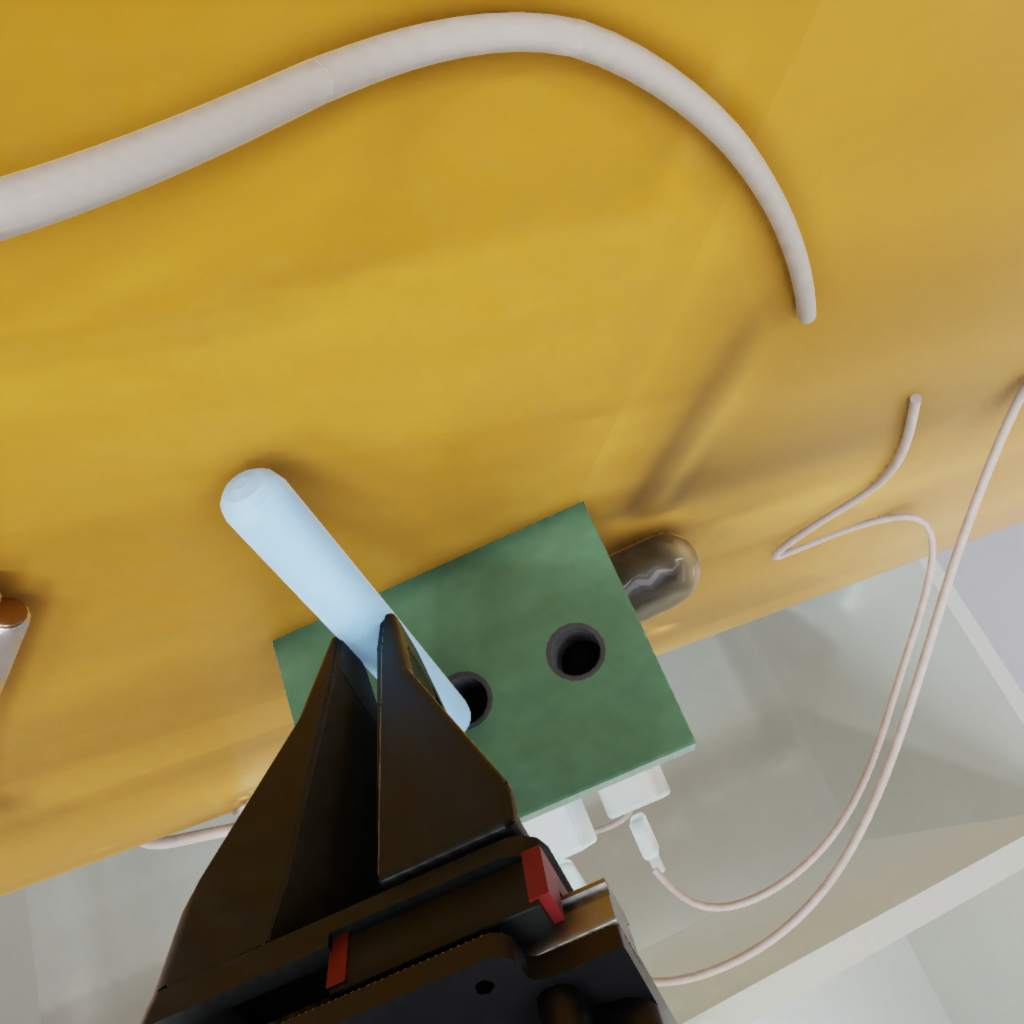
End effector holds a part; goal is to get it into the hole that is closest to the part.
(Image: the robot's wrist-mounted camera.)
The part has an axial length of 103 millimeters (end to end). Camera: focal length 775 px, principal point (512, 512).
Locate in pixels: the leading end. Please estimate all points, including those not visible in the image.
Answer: (452, 722)

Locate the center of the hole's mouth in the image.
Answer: (463, 700)

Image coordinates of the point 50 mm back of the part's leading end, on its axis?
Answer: (370, 630)

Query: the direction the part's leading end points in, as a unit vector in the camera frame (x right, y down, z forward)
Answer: [0.33, 0.63, 0.71]

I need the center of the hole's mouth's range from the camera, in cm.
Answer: 23.3 cm

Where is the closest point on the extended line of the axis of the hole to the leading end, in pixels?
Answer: (458, 698)

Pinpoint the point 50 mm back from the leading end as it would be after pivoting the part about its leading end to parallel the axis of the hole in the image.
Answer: (390, 704)

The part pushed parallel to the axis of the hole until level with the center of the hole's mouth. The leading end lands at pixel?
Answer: (457, 723)

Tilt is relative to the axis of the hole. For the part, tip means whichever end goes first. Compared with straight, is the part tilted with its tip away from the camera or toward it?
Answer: It's tilted with its tip toward the camera.

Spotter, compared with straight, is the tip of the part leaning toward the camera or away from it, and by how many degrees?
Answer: Toward the camera, 15°

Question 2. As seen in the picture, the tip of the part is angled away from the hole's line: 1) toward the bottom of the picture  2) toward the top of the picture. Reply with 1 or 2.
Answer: 1

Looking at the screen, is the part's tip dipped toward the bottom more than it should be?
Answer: Yes

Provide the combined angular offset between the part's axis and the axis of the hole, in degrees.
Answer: 23°
